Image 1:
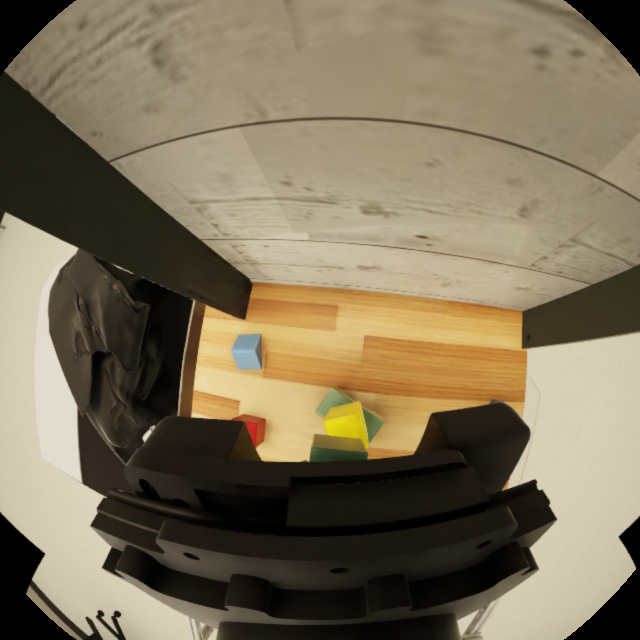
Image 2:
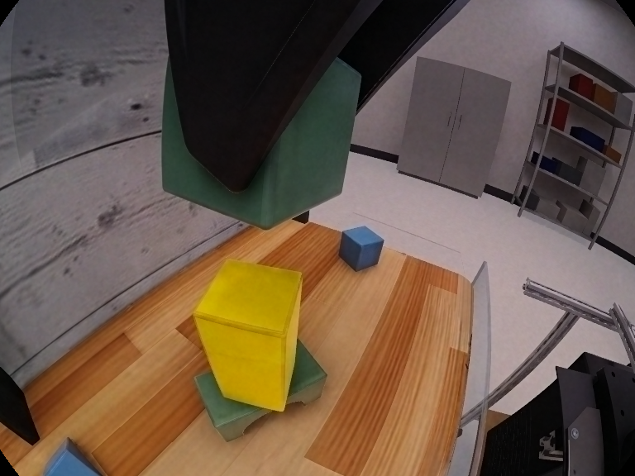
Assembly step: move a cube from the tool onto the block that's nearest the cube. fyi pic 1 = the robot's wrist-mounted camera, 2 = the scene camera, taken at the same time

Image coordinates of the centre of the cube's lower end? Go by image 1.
[334, 457]
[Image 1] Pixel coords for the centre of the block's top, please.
[346, 434]
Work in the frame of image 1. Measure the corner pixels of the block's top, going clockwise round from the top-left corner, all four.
[322, 420], [360, 411], [369, 448], [331, 456]
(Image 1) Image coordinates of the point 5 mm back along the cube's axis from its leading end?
[335, 460]
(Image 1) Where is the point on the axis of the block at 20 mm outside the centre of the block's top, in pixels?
[344, 442]
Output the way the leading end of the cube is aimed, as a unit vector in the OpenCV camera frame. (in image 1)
[0.02, 0.16, 0.99]
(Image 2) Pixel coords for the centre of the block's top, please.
[250, 291]
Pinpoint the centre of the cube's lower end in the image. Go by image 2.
[254, 192]
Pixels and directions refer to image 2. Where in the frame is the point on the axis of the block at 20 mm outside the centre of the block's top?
[247, 236]
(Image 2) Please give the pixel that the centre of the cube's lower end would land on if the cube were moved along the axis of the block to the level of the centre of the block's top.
[258, 308]
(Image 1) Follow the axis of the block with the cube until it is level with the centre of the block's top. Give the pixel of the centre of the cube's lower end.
[338, 442]
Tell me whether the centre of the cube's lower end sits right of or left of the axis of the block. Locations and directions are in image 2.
right
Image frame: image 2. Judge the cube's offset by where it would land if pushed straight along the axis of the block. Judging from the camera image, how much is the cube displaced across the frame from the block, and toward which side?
1.9 mm toward the right
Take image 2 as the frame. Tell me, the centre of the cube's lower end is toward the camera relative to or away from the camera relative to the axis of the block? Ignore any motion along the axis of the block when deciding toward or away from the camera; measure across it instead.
toward
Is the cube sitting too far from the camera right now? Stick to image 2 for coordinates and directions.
No
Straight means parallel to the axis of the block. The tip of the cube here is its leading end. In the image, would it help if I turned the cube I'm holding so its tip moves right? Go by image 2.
Yes
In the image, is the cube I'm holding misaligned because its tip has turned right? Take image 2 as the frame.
No
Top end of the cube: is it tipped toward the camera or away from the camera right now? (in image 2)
away
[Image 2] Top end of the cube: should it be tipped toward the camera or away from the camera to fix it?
toward
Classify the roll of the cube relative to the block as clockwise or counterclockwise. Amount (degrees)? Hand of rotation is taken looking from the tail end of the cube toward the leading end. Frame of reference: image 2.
clockwise, 21°
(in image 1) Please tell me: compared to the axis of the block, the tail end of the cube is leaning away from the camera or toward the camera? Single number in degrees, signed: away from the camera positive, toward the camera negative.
-1
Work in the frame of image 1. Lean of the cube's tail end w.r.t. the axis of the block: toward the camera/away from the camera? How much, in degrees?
toward, 1°
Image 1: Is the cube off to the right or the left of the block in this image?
The left
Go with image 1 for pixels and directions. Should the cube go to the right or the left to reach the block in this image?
The right
